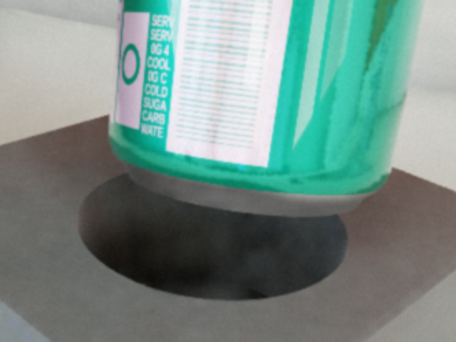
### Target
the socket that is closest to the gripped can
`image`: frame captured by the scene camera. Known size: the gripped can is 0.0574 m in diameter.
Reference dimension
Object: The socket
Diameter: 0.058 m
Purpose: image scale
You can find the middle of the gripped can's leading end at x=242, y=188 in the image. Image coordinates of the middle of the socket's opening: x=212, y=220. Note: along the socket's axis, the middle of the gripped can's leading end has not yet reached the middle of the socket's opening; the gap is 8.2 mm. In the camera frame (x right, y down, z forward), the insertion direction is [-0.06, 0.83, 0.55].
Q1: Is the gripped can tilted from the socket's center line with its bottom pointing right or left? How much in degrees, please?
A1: left, 1°

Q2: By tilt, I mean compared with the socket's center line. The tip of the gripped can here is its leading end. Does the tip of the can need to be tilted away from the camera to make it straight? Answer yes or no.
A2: yes
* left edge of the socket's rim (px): x=80, y=205
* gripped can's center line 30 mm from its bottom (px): x=263, y=38
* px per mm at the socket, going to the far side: 2.3
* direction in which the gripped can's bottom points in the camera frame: [-0.11, 0.95, 0.30]
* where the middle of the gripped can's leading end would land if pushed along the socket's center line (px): x=237, y=222
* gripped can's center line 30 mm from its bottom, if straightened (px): x=260, y=43
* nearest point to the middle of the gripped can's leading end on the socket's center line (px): x=216, y=186
